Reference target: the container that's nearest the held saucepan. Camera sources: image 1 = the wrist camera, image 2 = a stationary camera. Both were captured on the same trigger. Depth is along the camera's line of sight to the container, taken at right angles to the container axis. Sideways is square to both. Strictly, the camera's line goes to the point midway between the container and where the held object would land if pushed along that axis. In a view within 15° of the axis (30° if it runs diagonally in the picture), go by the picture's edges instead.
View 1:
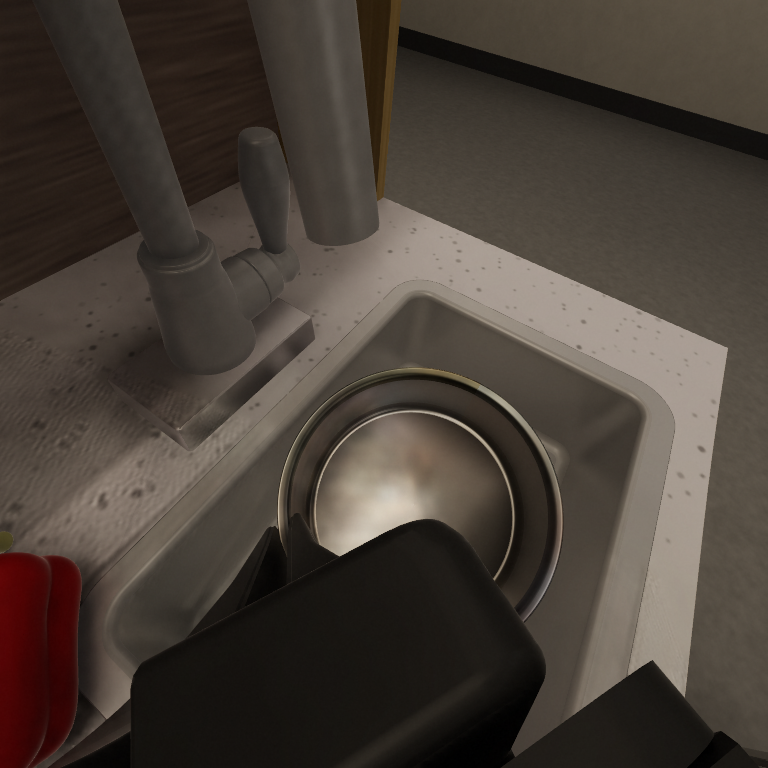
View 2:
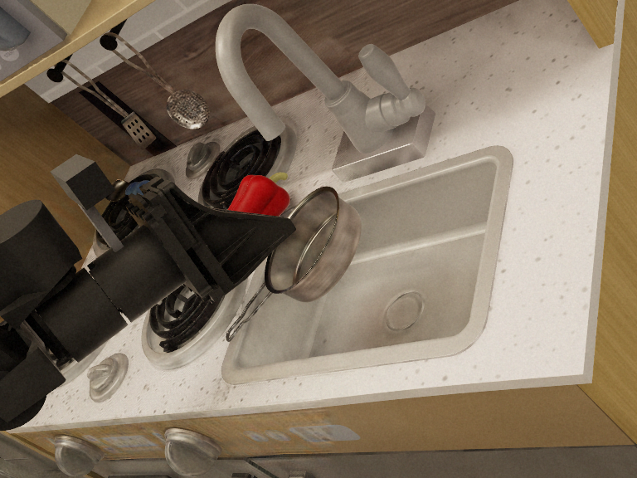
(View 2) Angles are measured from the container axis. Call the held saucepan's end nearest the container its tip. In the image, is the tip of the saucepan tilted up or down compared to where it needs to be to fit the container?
up

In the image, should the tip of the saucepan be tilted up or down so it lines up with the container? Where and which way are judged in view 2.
down

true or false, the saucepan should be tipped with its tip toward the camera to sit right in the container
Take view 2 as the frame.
false

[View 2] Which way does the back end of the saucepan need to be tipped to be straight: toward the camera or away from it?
The back end needs to be tipped toward the camera.

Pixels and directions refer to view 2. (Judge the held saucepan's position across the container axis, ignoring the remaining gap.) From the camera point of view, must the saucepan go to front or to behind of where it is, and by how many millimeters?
To front, 17.4 mm

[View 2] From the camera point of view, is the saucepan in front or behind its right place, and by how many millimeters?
Behind, 17.4 mm
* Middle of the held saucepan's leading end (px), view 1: (413, 504)
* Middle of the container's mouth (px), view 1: (436, 488)
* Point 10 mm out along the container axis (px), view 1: (441, 480)
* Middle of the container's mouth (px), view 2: (357, 267)
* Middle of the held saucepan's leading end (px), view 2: (328, 255)
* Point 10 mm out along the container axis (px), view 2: (350, 260)
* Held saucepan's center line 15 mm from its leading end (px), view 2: (314, 247)
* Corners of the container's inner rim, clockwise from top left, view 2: (280, 220), (499, 153), (468, 334), (229, 370)
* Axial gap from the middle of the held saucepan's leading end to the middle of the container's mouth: 16.6 mm
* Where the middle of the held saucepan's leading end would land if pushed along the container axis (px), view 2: (341, 266)
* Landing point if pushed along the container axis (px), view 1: (407, 516)

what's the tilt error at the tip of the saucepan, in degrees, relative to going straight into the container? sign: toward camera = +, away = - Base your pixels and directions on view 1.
-12.7°

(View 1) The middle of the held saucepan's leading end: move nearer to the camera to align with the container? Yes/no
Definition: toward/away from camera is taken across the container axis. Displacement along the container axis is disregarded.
No
